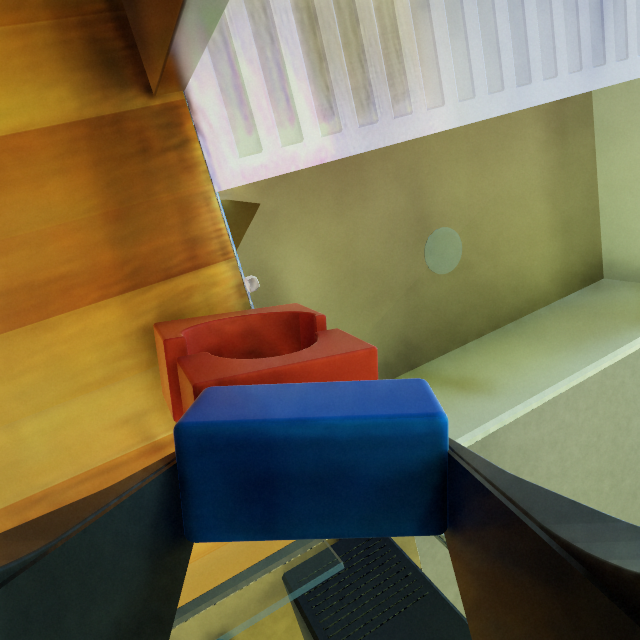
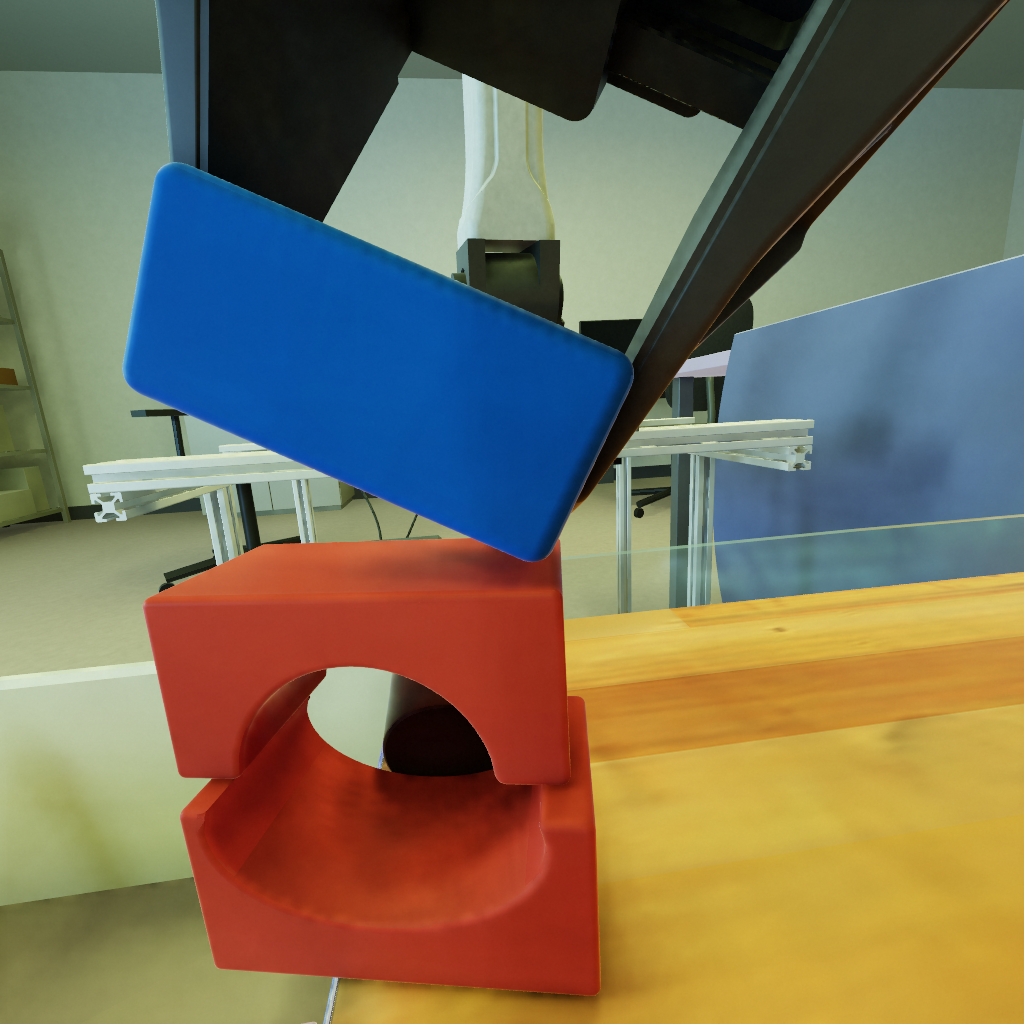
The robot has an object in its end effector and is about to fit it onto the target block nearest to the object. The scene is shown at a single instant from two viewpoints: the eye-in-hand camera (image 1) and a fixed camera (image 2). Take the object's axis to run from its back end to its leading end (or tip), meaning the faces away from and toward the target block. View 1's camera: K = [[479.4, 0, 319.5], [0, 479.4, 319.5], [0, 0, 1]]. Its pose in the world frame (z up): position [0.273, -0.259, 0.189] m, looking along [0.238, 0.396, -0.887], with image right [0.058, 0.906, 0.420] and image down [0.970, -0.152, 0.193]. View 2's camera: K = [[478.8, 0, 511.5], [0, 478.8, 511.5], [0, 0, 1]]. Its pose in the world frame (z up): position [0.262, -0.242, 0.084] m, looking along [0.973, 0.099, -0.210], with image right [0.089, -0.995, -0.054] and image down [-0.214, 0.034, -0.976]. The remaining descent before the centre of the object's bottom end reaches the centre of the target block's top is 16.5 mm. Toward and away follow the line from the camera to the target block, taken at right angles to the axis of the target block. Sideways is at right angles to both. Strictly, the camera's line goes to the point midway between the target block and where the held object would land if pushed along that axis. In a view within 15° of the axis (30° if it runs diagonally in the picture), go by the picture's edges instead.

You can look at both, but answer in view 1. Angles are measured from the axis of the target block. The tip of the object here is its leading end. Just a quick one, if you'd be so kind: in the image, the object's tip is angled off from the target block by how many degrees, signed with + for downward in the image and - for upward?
-18°

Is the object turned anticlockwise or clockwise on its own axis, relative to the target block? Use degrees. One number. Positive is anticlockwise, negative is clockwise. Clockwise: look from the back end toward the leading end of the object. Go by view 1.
-1

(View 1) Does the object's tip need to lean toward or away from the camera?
It needs to lean toward the camera.

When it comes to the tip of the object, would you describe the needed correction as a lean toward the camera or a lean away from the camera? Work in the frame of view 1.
Toward

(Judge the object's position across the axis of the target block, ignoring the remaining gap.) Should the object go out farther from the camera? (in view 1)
Yes

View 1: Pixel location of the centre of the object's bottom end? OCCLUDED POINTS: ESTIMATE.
(317, 430)

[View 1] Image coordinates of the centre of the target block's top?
(297, 409)

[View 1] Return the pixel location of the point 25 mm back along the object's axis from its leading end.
(314, 475)

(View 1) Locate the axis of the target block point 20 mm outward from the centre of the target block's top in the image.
(324, 435)

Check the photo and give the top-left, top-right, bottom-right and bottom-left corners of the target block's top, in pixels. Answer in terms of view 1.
(192, 384), (379, 346), (382, 430), (204, 480)

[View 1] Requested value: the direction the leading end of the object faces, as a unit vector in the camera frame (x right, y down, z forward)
[0.02, -0.18, 0.98]

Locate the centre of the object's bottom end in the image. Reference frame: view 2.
(371, 462)

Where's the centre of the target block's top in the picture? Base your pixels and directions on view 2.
(379, 561)

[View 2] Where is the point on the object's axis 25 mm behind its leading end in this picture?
(422, 303)

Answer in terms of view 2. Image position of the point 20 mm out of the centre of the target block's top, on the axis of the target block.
(364, 440)

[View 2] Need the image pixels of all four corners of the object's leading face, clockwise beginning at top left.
(113, 388), (254, 386), (549, 513), (540, 573)

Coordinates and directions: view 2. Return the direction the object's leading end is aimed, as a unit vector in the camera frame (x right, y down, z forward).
[-0.38, 0.88, 0.29]

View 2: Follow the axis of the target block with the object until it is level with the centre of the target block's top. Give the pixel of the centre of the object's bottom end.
(382, 561)

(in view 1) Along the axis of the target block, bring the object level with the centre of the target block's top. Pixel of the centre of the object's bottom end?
(294, 409)

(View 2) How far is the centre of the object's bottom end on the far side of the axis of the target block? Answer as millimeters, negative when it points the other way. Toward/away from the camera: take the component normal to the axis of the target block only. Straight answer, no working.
-1

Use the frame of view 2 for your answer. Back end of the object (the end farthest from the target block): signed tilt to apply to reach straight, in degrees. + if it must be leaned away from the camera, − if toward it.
14°

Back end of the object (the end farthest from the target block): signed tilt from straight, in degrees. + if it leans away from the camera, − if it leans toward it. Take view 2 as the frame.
-14°
